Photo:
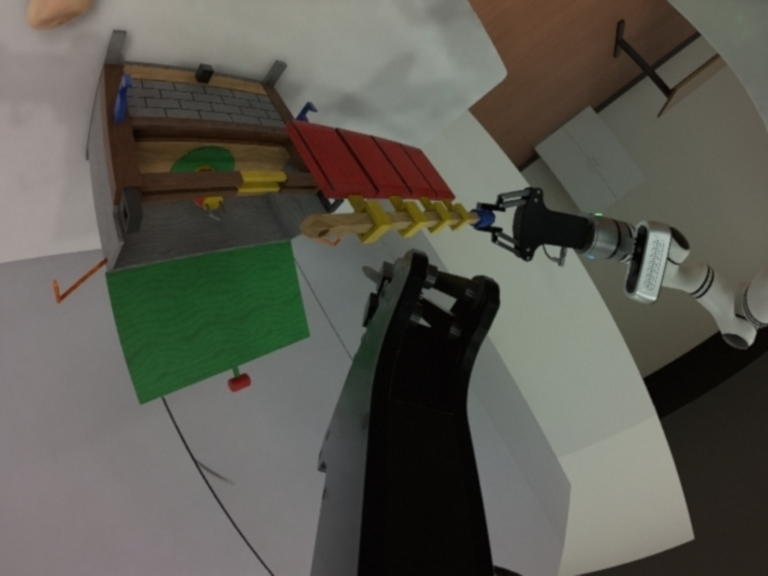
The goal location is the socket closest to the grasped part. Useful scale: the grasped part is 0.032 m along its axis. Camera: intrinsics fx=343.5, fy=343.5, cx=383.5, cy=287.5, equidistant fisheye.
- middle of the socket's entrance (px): [323, 232]
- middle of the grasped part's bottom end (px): [362, 267]
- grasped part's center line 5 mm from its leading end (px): [370, 272]
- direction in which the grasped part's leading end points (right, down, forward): [-0.72, -0.54, 0.43]
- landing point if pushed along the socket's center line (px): [336, 223]
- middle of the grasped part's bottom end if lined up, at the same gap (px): [349, 276]
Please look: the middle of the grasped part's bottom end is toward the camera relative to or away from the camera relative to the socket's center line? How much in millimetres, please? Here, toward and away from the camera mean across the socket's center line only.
1.2 mm toward
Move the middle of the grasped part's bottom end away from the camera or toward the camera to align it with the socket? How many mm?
1.2 mm away
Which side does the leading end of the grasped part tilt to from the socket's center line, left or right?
left
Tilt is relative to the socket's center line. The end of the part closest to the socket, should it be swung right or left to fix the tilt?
It should be swung right.
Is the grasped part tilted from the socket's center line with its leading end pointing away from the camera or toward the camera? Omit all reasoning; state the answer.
away
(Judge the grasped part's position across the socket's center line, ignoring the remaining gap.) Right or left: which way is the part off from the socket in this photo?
It's off to the right.
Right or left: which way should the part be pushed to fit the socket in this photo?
It should be pushed to the left.
